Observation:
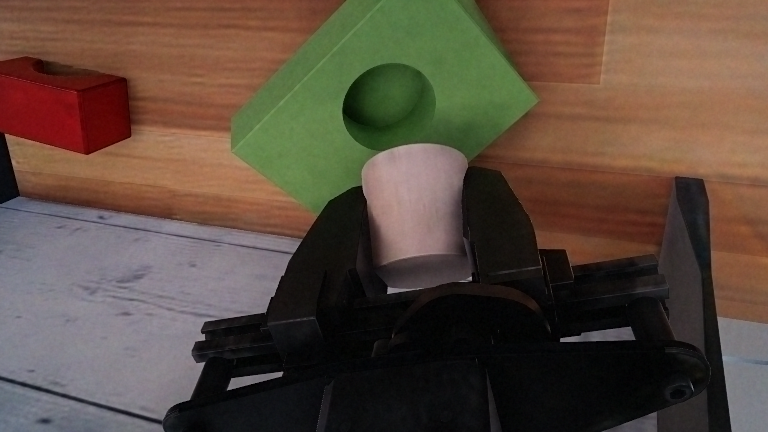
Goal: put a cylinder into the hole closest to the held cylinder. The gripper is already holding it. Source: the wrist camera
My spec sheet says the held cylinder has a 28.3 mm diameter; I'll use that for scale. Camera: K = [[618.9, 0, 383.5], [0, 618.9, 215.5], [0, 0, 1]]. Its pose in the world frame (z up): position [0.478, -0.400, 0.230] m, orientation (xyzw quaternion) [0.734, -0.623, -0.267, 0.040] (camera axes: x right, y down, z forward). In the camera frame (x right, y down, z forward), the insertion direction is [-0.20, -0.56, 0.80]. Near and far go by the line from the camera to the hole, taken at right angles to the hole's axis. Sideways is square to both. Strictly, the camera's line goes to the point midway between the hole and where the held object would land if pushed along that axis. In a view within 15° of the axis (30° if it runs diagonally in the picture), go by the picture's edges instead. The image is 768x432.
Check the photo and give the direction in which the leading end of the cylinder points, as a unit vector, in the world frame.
[0.65, 0.38, -0.66]

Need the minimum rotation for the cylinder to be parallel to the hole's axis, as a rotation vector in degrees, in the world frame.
[2, 28, 18]

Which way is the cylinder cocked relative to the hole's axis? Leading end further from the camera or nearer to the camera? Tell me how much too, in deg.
nearer, 29 degrees

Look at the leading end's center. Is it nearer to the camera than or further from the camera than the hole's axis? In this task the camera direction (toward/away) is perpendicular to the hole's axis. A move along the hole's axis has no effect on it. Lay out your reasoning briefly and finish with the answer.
Leading end at (414, 168), hole at (389, 109)
Gap along the axis ≈ 32.1 mm
Pushed straight in, it lands at (389, 116)
Its miss has a component of 7.0 px further from the camera
Scale that way ≈ 2.9 px/mm
Offset = 7.0 / 2.9 = 2.4 mm
Answer: further

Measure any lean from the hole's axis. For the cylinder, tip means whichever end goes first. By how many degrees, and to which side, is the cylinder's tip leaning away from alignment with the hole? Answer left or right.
17 degrees, right

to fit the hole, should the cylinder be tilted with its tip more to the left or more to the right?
left
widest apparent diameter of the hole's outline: 96 px
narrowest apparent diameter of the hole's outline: 85 px
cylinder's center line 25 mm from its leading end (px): (424, 256)
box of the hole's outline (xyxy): [342, 63, 435, 151]
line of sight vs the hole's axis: 28 degrees
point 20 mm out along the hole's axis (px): (404, 139)
